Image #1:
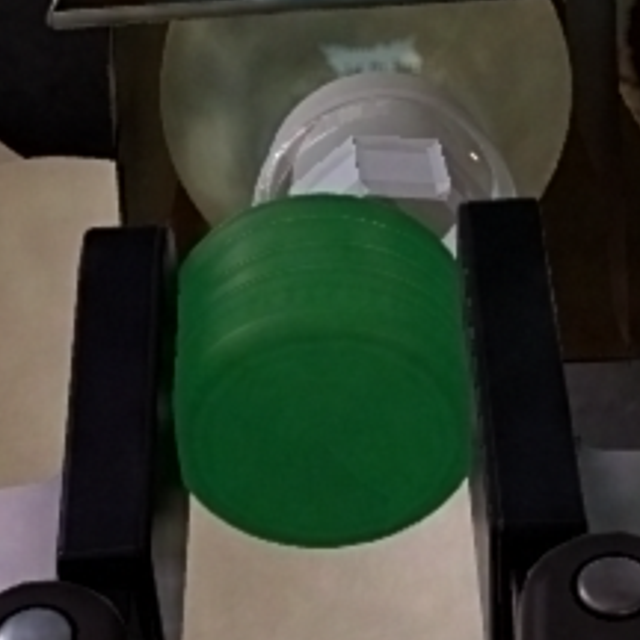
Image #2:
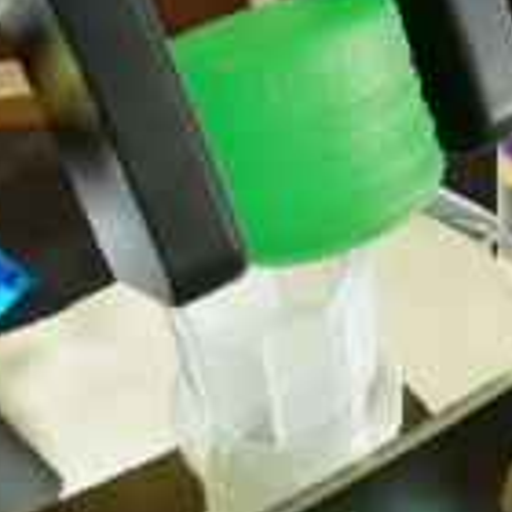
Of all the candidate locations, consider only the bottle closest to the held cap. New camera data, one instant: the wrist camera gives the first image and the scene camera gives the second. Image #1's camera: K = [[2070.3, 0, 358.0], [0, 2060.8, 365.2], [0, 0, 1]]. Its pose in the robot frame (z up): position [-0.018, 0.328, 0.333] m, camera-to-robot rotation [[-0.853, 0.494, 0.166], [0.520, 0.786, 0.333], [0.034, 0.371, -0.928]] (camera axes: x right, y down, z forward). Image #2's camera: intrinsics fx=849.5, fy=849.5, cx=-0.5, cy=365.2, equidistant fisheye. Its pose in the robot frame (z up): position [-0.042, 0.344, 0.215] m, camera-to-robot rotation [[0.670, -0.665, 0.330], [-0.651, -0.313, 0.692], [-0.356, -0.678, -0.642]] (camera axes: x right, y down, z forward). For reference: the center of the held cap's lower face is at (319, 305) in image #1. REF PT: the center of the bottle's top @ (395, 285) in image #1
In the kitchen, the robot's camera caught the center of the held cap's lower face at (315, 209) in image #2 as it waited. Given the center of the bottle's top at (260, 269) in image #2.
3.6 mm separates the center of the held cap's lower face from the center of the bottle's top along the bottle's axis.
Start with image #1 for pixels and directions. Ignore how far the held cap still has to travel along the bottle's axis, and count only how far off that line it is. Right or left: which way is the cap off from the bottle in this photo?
It's off to the left.
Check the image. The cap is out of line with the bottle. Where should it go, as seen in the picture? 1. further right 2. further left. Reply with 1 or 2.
1
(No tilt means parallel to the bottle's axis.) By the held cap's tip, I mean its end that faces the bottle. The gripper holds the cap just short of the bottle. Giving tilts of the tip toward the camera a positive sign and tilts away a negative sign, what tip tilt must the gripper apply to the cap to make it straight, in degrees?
-17°
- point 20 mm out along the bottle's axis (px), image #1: (408, 371)
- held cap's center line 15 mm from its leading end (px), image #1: (324, 418)
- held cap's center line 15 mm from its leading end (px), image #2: (263, 54)
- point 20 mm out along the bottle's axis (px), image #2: (215, 79)
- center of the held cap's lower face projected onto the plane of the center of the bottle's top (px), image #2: (319, 239)
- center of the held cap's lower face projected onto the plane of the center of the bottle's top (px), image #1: (318, 290)
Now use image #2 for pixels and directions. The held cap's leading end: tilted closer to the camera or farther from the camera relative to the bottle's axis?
closer
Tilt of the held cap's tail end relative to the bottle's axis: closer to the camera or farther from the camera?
farther
